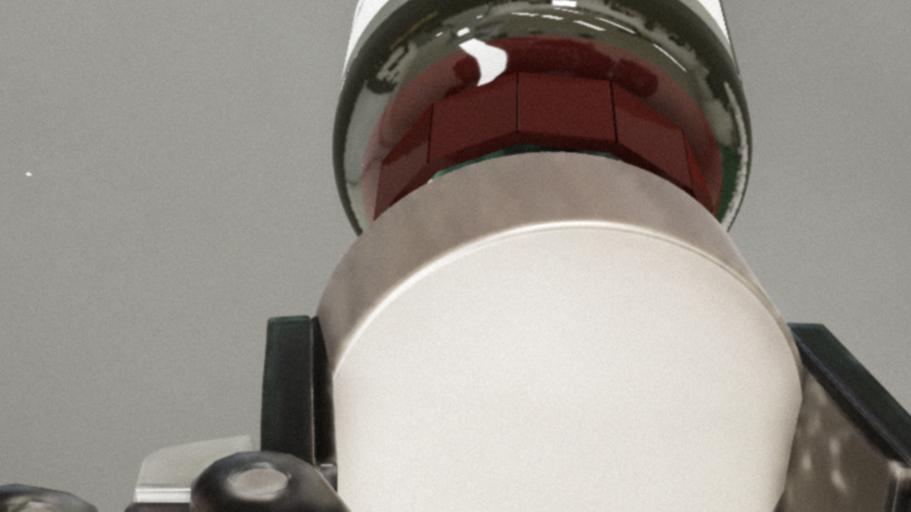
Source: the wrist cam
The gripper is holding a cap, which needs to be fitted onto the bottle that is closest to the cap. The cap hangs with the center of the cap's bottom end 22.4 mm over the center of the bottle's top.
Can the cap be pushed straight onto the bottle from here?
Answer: Not yet. Swing the cap's tail end 8.9° left and 9.4° to the far side, pivoting on its leading end. Move the cap 1 mm right and 6 mm to the far side. Then slide it straight on.
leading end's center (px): (533, 356)
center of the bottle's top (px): (541, 278)
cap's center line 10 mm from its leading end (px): (548, 403)
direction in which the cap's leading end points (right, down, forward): [-0.04, -0.42, 0.90]
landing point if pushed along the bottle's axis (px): (532, 242)
